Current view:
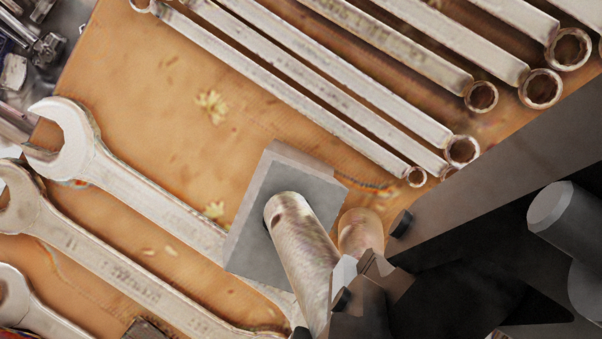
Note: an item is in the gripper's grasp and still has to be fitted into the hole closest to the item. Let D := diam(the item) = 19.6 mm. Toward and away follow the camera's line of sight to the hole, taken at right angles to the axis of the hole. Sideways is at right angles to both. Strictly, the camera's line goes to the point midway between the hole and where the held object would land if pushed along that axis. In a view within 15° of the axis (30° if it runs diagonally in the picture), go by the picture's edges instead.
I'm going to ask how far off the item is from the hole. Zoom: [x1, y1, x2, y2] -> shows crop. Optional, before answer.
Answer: [180, 120, 390, 330]
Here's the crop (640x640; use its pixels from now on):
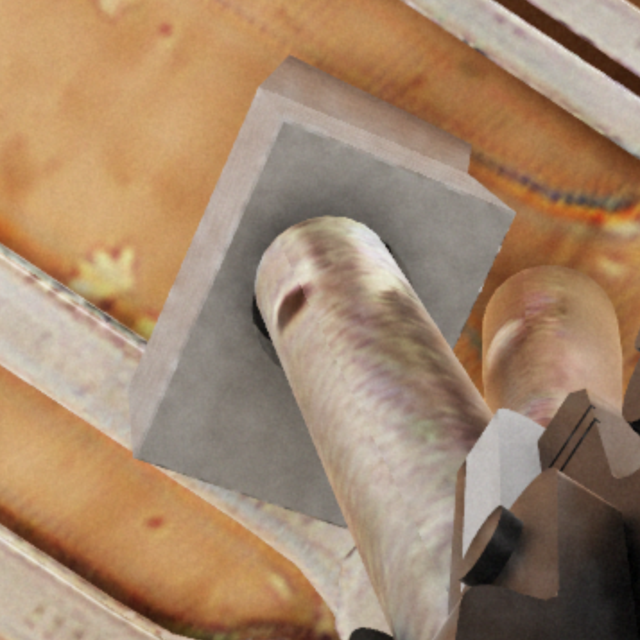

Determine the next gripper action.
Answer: Tilt the item's back end 6° closer to the camera, pivoting on its leading end. Move the item 5.6 mm farther from the camera. Then slide it straight in.

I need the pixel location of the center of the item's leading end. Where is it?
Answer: (324, 282)

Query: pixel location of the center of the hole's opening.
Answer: (334, 306)

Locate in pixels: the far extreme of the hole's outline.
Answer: (371, 373)

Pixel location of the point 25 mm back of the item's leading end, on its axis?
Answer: (364, 359)

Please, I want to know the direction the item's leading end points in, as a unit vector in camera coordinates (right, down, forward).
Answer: [-0.22, -0.29, 0.93]

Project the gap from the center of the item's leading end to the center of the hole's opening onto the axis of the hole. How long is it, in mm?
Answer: 5.2 mm

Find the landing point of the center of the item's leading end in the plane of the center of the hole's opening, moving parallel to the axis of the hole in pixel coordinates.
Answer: (318, 272)

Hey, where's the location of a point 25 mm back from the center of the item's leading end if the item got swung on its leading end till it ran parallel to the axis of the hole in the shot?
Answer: (357, 341)
